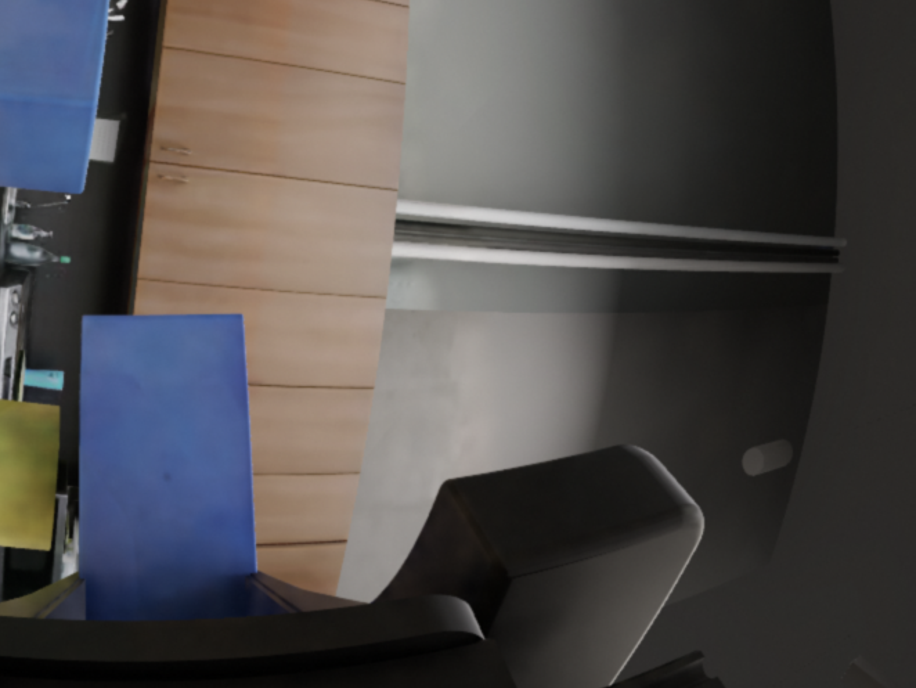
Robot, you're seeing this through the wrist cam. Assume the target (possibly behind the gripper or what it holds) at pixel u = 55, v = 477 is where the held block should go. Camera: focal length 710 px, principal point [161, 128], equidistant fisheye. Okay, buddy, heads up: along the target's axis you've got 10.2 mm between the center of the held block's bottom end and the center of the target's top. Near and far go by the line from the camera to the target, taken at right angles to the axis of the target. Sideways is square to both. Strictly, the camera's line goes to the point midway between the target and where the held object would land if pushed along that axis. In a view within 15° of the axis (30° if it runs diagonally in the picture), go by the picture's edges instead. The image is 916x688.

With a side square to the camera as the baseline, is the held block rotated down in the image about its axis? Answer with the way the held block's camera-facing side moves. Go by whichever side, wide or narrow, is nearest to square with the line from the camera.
no
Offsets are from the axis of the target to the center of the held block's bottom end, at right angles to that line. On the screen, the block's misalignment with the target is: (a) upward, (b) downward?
(b) downward
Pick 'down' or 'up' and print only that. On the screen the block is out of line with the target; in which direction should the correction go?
up
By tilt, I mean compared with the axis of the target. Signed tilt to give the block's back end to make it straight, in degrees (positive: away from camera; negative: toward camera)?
+9°
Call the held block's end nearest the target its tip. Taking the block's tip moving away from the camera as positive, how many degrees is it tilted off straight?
9°
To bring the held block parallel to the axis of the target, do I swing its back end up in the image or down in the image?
down
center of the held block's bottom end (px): [93, 488]
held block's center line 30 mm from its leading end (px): [210, 487]
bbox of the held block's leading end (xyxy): [78, 311, 105, 658]
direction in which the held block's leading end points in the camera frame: [-1.00, 0.01, -0.01]
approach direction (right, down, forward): [-0.99, -0.11, -0.12]
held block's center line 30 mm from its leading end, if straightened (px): [207, 494]
